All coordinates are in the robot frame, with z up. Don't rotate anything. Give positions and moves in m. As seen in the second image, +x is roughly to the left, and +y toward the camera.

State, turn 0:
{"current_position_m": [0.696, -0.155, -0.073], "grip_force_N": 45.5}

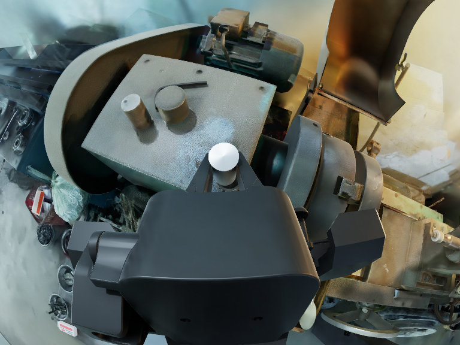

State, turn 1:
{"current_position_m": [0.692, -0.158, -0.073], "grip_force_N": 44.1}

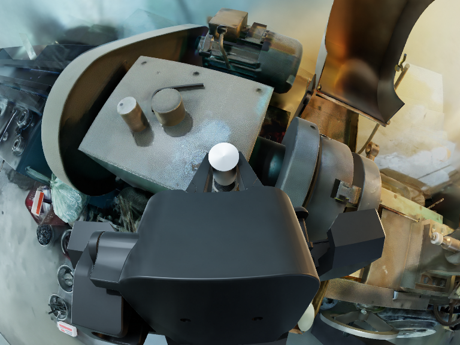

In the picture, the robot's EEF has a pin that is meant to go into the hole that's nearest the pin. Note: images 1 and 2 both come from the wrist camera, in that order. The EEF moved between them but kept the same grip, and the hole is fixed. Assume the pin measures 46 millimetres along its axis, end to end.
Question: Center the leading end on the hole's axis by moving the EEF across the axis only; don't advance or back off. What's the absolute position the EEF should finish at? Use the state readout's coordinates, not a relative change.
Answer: [0.692, -0.153, -0.073]

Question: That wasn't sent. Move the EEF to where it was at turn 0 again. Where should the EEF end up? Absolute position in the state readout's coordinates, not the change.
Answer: [0.696, -0.155, -0.073]

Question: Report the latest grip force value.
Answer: 44.1 N
